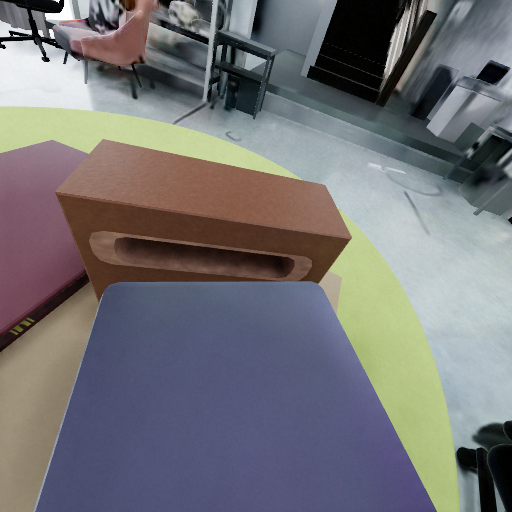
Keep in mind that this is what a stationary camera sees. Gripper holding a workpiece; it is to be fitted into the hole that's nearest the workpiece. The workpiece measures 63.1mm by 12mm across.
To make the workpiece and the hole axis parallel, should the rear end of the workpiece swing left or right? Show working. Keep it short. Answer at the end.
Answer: Leading end at (224, 288)
30 mm back along its center line: (239, 396)
If it were straight, that would be at (222, 401)
The difference has a component of 16.6 px right
At about 4.6 px/mm, that's 16.6 / 4.6 = 3.6 mm
Its rear end leans asin(3.6 / 30) = 7° that way, so its leading end points left
So: left
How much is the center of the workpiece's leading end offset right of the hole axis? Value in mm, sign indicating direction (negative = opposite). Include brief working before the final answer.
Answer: Leading end at (224, 288), hole at (211, 260)
Gap along the axis ≈ 16.7 mm
Pushed straight in, it lands at (225, 249)
Its miss has a component of 13.7 px right
Scale that way ≈ 2.82 px/mm
Offset = 13.7 / 2.82 = 4.9 mm
So: 4.9
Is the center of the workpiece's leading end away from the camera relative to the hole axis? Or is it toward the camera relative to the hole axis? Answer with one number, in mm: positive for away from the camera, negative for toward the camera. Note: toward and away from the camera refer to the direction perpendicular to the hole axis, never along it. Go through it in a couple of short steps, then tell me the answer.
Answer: Leading end at (224, 288), hole at (211, 260)
Gap along the axis ≈ 16.7 mm
Pushed straight in, it lands at (225, 249)
Its miss has a component of 11.1 px toward the camera
Scale that way ≈ 1.9 px/mm
Offset = 11.1 / 1.9 = 5.8 mm
So: -5.8
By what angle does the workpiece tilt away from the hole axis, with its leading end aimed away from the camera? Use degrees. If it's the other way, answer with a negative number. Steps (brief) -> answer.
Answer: If it were straight, the workpiece would be seen about 55° from end-on
It's seen about 51° from end-on
Its rear end leans 55 - 51 = 4° toward the camera, so its leading end points away from the camera
So: 4
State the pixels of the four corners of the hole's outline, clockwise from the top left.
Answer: (111, 235), (298, 258), (287, 279), (117, 262)
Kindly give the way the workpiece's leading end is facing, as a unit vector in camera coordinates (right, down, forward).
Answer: [-0.20, -0.68, 0.70]
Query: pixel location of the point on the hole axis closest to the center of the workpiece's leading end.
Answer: (208, 299)
